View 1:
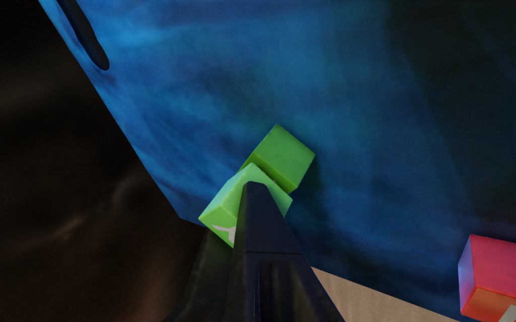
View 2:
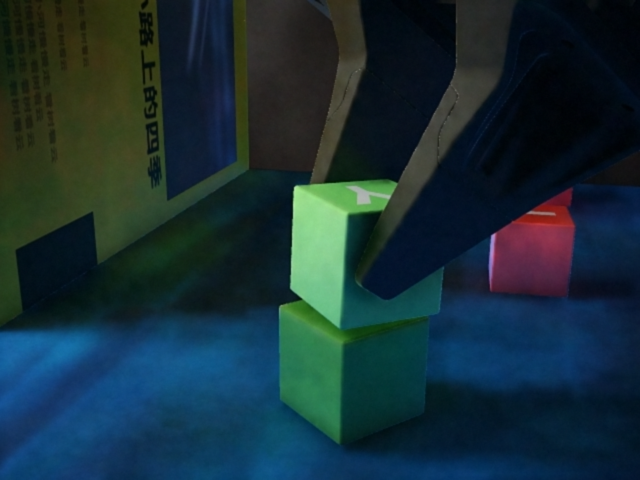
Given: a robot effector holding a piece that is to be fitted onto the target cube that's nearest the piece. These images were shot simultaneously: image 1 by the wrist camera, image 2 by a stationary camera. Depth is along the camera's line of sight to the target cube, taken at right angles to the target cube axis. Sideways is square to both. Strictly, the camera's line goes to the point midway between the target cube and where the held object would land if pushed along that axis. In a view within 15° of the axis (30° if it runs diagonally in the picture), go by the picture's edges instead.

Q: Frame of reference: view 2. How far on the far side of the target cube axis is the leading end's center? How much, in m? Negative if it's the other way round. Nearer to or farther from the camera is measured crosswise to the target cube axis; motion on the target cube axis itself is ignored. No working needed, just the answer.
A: -0.0021
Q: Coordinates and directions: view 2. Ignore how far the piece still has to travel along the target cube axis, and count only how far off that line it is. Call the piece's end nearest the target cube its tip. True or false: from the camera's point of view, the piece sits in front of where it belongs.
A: True
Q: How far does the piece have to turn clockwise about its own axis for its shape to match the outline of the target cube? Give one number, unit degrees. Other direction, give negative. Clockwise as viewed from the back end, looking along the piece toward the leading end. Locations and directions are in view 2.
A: -9
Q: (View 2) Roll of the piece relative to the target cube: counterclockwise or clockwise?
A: Clockwise
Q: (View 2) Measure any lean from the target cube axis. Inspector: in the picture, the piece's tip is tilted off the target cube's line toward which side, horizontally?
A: Left
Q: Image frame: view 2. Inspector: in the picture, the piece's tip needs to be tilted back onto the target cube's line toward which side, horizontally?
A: Right
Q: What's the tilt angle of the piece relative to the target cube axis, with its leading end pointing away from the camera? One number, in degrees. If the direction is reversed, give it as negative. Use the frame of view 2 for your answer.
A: 0
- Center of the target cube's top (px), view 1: (262, 182)
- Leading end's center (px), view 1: (258, 189)
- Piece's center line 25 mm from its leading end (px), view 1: (235, 224)
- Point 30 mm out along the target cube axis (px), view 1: (234, 223)
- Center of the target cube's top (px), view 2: (353, 310)
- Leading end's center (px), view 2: (362, 301)
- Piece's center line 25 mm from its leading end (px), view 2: (368, 212)
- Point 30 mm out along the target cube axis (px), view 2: (356, 204)
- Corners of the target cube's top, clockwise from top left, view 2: (277, 304), (362, 282), (431, 315), (342, 343)
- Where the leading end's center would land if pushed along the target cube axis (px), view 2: (362, 313)
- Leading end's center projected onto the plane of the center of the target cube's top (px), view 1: (261, 185)
